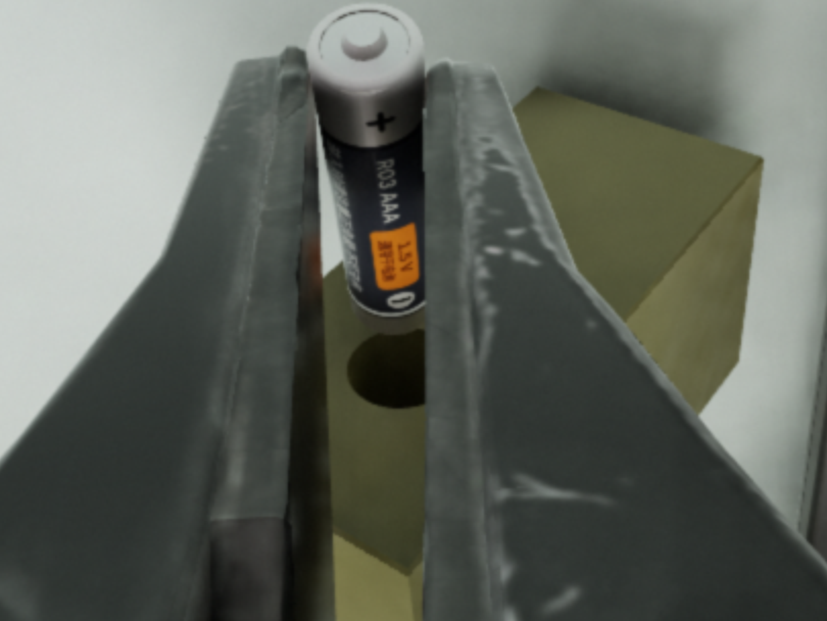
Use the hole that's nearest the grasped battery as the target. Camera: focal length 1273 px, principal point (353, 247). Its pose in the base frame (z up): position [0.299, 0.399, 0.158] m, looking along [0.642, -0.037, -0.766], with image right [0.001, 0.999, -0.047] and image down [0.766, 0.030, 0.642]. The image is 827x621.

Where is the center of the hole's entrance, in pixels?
(402, 366)
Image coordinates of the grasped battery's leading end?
(395, 298)
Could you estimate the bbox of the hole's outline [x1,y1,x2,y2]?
[346, 328, 458, 408]
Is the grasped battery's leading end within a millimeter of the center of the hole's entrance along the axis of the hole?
no
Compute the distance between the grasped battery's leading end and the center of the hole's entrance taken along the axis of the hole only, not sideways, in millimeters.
5.3
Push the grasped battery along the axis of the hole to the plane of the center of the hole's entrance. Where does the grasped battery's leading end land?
(398, 332)
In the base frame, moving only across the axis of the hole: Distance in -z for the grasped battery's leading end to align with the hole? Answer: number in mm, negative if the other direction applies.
-5.6
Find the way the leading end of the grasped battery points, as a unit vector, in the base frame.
[0.95, 0.07, -0.29]
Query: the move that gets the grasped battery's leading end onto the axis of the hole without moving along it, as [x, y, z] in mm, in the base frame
[-0.1, 0.5, 5.6]
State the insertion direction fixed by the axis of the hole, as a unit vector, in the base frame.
[0.99, 0.10, 0.00]
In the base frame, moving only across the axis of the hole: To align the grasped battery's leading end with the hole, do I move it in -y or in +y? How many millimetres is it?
0.5 mm +y
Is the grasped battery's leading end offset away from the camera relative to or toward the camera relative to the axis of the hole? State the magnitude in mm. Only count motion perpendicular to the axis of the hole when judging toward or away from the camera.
5.7 mm away
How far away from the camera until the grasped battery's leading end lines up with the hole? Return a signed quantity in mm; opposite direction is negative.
-5.7
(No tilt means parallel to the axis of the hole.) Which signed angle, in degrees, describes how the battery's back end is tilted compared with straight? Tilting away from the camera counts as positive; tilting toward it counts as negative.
-17.1°
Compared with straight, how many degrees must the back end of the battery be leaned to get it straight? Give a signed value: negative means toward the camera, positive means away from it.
+17.1°
